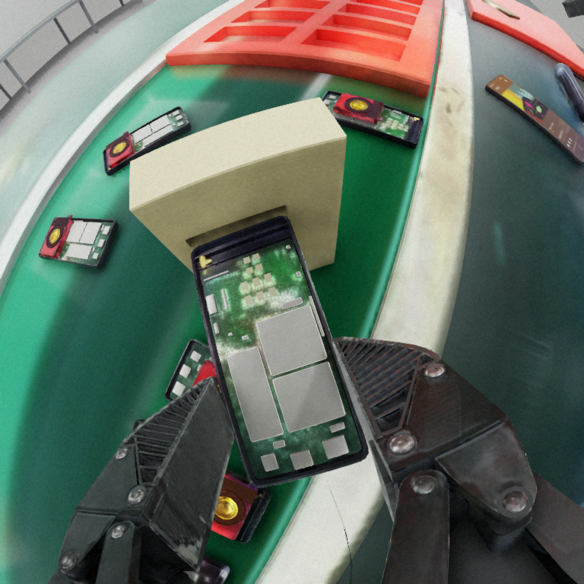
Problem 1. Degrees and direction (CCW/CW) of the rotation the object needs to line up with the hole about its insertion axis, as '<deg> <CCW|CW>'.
3 CW
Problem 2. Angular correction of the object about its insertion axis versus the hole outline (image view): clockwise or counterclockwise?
clockwise
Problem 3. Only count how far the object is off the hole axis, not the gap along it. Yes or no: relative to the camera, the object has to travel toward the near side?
Yes
